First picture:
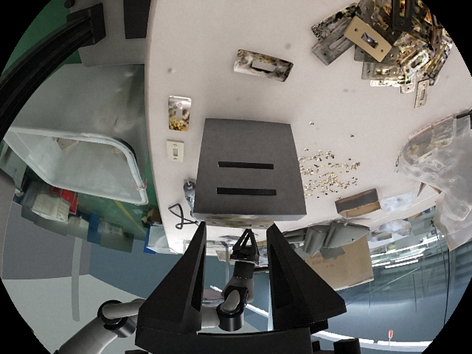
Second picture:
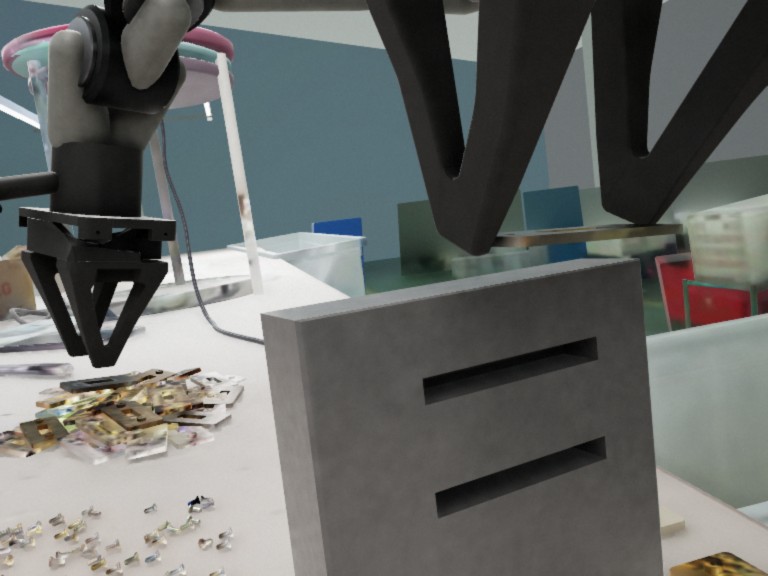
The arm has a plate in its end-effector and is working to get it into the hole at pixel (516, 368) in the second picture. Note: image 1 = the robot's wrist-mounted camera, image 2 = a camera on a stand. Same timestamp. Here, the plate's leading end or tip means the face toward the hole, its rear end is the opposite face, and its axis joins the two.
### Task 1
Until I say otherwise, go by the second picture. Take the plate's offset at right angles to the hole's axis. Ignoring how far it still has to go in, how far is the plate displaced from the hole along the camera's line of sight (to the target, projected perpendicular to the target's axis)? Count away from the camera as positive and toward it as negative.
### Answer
+1.3 mm

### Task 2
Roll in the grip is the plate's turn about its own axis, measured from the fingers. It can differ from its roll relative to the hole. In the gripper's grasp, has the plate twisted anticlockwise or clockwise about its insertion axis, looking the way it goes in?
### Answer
Clockwise

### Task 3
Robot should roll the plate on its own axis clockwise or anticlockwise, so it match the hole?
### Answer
anticlockwise

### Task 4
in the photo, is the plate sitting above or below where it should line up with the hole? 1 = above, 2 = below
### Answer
1

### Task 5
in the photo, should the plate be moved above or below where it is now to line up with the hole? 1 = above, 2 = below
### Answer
2

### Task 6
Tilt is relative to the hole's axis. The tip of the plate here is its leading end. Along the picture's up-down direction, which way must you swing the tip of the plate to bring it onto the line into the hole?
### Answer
Downward
